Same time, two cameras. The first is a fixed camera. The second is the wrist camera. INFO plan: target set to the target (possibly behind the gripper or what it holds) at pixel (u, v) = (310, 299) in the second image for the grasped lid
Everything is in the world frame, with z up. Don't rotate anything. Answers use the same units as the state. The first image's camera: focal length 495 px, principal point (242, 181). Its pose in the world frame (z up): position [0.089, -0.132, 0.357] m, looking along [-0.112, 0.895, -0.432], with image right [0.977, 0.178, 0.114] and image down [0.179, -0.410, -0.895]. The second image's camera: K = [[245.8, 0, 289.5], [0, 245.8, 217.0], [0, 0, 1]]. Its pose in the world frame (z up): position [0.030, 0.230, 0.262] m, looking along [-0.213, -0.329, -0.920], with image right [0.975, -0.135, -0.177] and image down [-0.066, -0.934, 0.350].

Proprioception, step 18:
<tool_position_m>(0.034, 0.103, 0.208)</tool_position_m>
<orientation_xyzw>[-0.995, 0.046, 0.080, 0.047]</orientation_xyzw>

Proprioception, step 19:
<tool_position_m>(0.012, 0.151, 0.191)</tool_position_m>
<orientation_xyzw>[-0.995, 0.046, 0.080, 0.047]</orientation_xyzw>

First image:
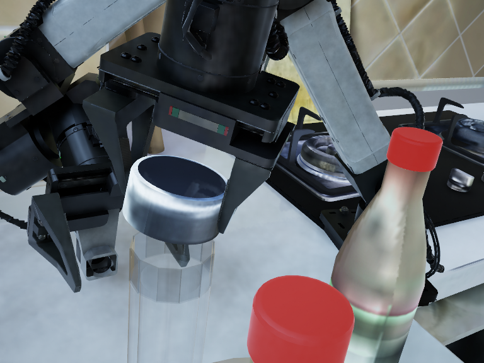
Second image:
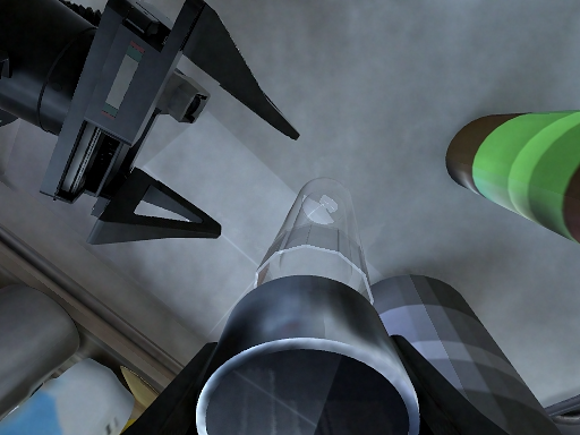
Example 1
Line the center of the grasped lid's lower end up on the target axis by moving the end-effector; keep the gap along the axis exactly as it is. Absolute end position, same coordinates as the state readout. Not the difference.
(0.013, 0.155, 0.191)

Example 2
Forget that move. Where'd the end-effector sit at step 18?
(0.034, 0.103, 0.208)
